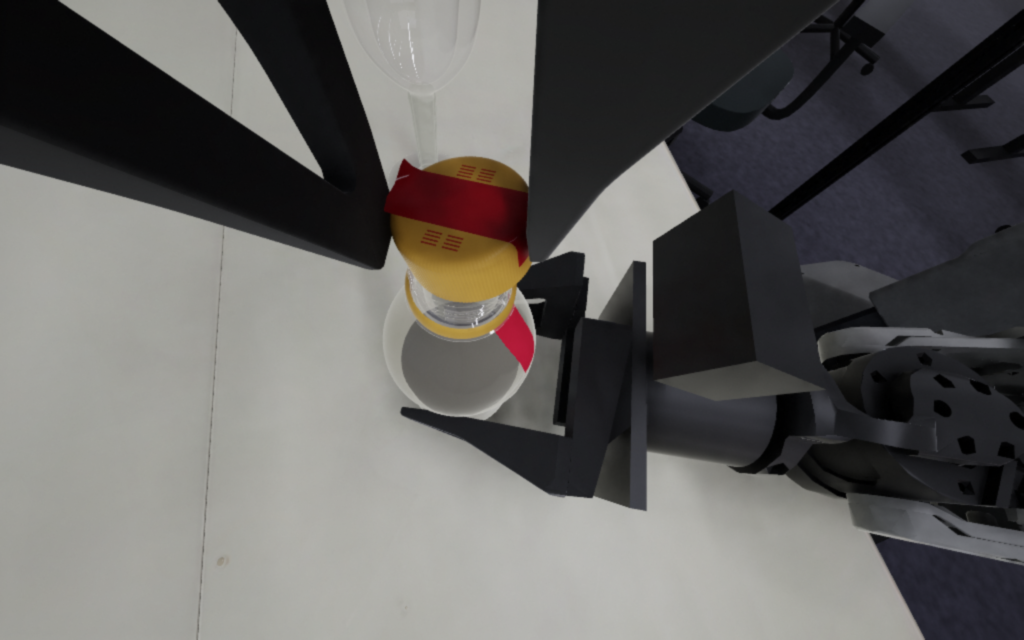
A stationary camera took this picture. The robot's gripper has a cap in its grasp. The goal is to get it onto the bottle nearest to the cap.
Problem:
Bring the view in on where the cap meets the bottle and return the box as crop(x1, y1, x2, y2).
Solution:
crop(340, 110, 590, 360)
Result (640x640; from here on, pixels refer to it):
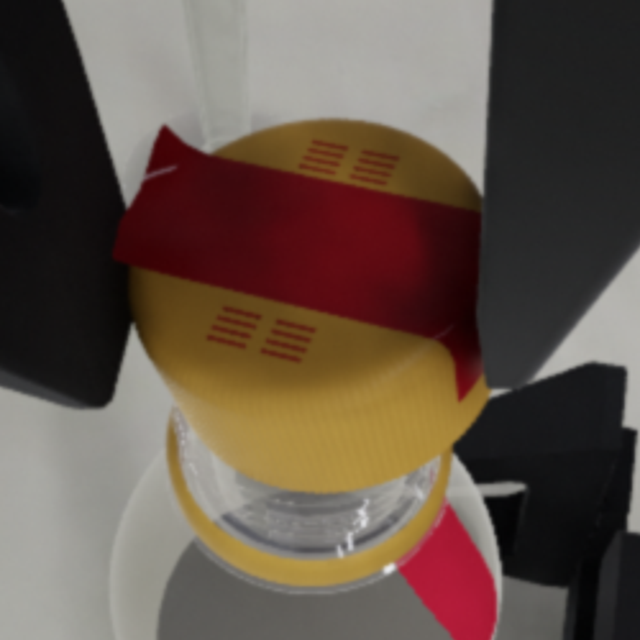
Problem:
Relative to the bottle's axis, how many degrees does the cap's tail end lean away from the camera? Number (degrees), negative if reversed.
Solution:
+2
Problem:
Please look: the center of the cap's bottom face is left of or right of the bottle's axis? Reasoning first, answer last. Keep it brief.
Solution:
Leading end at (337, 346), bottle at (312, 379)
Gap along the axis ≈ 5.5 mm
Pushed straight on, it lands at (335, 379)
Its miss has a component of 22.7 px right
Scale that way ≈ 10.52 px/mm
Offset = 22.7 / 10.52 = 2.2 mm
So: right
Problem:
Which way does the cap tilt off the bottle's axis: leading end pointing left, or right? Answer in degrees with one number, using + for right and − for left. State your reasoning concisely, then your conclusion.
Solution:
Leading end at (337, 346)
10 mm back along its center line: (314, 270)
If it were straight, that would be at (342, 273)
The difference has a component of 28.0 px left
At about 12.7 px/mm, that's 28.0 / 12.7 = 2.2 mm
Its tail end leans asin(2.2 / 10) = 13° that way, so its leading end points right
So: +13
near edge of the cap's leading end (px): (330, 493)
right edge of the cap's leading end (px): (502, 336)
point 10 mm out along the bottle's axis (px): (314, 315)
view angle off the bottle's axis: 33°
